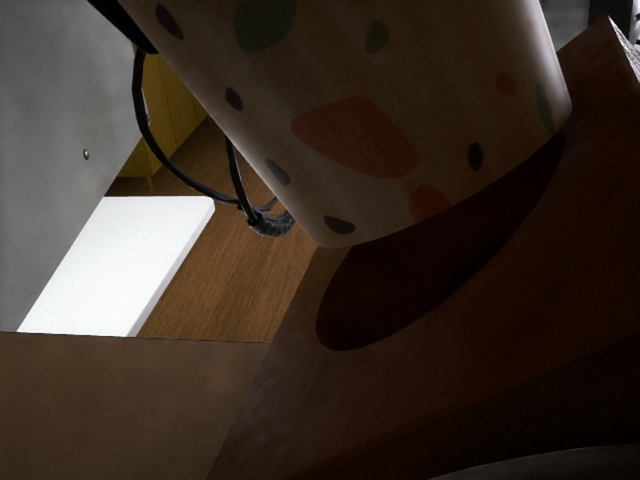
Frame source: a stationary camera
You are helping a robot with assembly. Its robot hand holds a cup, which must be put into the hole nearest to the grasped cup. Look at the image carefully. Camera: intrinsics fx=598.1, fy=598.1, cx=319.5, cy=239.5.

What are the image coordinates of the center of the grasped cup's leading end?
[433, 169]

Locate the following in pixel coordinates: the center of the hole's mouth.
[426, 224]

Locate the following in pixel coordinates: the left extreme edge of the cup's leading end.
[313, 240]

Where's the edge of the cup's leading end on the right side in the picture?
[559, 93]

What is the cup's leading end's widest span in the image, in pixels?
295

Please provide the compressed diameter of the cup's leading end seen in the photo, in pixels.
70

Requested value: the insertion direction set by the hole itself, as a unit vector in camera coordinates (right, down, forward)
[0.71, 0.67, 0.23]

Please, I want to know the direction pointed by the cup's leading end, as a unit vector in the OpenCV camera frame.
[0.52, 0.82, 0.24]

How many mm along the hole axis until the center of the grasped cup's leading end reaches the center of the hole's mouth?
9 mm

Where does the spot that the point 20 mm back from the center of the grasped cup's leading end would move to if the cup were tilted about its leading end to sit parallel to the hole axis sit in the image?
[368, 101]

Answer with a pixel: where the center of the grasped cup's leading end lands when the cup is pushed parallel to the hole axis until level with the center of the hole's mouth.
[460, 197]

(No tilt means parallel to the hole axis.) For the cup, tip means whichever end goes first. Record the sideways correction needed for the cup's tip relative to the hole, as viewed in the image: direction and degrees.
Right, 14°

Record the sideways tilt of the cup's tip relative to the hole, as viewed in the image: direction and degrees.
Left, 14°

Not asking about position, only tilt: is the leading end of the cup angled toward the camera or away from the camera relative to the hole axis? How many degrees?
1 degree toward

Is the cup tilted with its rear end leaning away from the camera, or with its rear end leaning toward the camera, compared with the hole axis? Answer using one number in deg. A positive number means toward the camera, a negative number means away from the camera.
-1
